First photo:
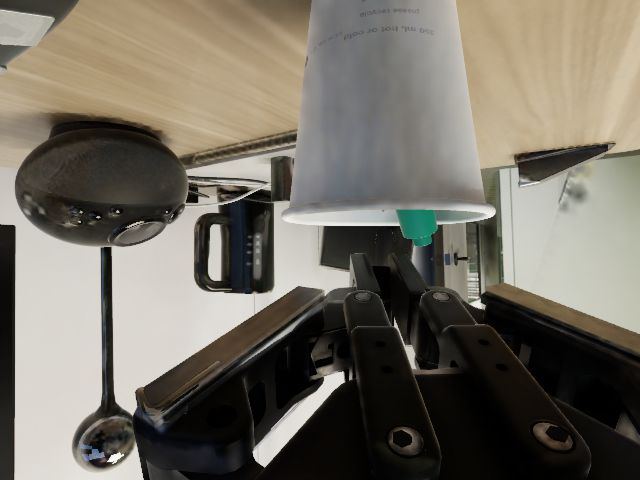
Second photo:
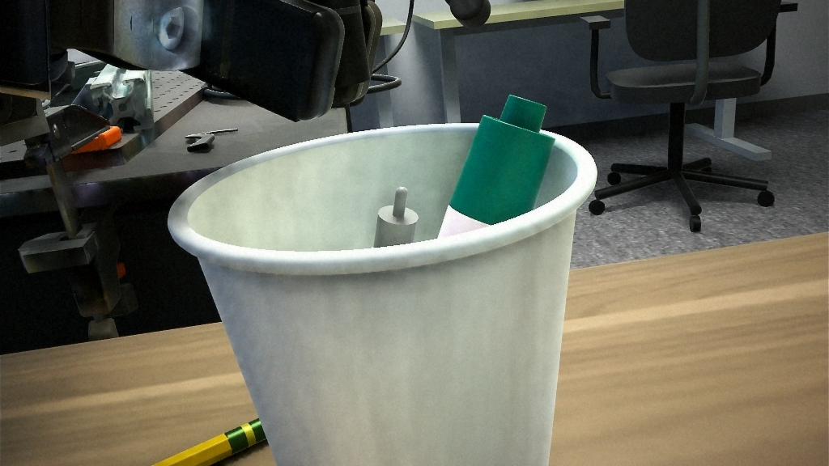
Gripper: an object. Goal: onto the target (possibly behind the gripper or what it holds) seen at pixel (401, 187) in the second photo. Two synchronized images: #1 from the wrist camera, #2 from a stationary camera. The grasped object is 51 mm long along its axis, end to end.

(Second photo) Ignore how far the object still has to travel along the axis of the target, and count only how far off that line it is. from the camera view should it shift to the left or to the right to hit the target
to the right
